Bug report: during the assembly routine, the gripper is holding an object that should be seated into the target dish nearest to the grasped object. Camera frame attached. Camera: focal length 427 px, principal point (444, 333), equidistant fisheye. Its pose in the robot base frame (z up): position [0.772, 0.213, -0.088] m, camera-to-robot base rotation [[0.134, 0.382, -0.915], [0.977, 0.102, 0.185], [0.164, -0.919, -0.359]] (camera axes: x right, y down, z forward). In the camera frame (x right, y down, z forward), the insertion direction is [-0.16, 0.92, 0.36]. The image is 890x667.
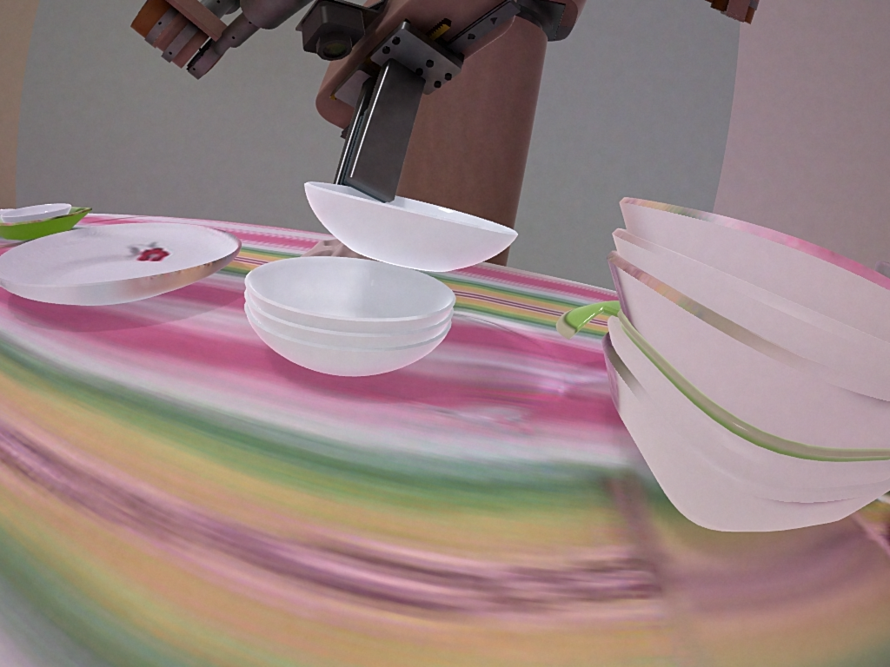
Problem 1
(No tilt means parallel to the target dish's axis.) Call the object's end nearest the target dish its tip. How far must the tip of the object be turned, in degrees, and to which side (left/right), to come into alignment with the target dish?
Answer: 5 degrees, right

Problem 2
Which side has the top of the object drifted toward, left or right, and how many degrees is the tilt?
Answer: Right, 5°

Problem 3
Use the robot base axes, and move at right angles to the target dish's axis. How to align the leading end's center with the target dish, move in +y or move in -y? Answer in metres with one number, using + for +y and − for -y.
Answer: -0.0167

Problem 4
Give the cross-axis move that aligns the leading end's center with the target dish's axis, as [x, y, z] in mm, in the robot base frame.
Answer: [1.5, -16.7, 0.0]

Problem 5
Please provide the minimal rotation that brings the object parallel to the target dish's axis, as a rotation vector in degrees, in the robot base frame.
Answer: [5, 2, 0]

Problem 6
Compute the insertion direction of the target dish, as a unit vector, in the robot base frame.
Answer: [0.00, 0.00, -1.00]

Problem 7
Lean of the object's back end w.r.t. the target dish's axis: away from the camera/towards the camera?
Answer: Away

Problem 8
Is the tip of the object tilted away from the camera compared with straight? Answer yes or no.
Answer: no
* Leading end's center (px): (399, 255)
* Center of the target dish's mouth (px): (351, 281)
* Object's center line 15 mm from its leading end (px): (409, 215)
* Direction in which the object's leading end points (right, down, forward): [-0.25, 0.91, 0.32]
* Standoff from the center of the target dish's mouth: 0.0116 m
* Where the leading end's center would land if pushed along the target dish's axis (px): (395, 285)
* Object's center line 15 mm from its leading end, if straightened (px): (405, 215)
